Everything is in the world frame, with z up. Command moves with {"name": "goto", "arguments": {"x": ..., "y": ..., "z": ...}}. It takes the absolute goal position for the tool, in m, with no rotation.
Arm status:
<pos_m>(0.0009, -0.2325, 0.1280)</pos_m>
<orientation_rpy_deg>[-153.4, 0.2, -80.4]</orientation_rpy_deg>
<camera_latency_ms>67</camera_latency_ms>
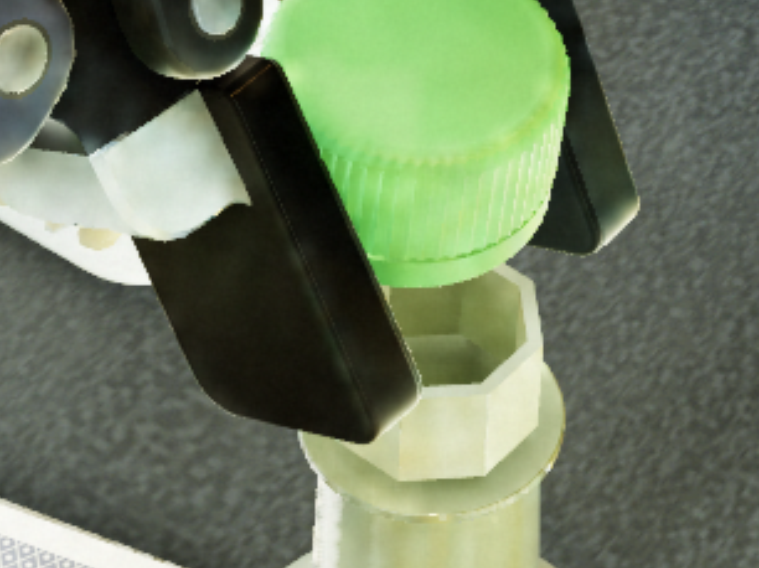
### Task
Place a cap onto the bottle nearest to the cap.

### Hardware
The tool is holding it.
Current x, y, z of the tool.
(0.0009, -0.2325, 0.1280)

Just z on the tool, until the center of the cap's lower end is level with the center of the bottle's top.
{"name": "goto", "arguments": {"x": 0.0009, "y": -0.2325, "z": 0.1009}}
